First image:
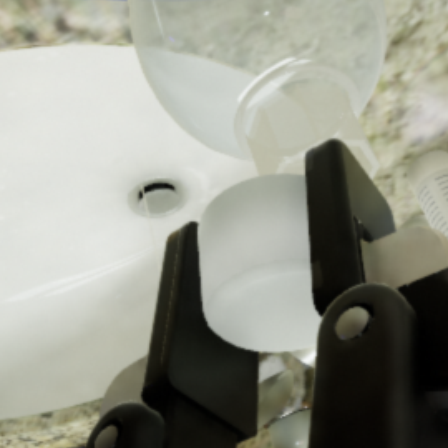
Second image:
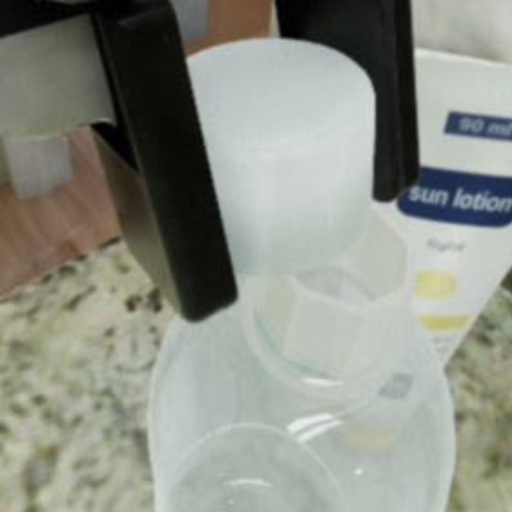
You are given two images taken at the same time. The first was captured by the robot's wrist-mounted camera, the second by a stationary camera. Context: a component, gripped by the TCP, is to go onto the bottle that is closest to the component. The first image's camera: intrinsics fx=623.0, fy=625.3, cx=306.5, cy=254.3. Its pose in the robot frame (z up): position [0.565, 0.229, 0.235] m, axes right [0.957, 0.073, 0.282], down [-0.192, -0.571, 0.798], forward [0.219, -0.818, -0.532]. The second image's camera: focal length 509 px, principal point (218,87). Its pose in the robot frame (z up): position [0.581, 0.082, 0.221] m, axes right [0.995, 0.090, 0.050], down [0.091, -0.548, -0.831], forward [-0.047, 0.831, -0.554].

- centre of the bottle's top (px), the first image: (324,181)
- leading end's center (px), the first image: (275,228)
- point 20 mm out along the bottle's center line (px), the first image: (356,262)
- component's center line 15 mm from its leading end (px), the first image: (285,294)
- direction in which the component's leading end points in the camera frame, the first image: [-0.14, -0.78, 0.61]
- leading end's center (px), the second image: (266,195)
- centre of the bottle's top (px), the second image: (341,244)
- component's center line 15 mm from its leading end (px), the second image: (260,107)
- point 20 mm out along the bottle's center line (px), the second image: (368,143)
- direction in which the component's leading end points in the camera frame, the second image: [0.10, 0.87, 0.49]
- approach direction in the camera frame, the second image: [-0.05, 0.83, 0.55]
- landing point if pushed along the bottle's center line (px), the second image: (260,237)
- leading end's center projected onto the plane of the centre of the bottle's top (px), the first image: (264,193)

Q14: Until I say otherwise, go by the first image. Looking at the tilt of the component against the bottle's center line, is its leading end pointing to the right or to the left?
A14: right

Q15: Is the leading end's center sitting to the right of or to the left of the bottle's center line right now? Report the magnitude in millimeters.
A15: left, 12 mm

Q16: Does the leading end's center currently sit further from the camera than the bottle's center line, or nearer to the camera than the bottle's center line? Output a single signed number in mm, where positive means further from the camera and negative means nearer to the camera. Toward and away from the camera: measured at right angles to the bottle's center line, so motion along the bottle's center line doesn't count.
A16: -3

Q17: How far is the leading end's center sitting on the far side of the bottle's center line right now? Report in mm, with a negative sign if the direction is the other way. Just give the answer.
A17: -3

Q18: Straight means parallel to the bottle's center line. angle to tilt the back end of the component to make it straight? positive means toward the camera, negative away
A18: -6°

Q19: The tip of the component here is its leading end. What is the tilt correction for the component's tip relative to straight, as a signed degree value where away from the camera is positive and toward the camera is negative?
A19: -6°

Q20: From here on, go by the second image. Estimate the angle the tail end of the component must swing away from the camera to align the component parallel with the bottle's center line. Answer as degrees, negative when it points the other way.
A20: -2
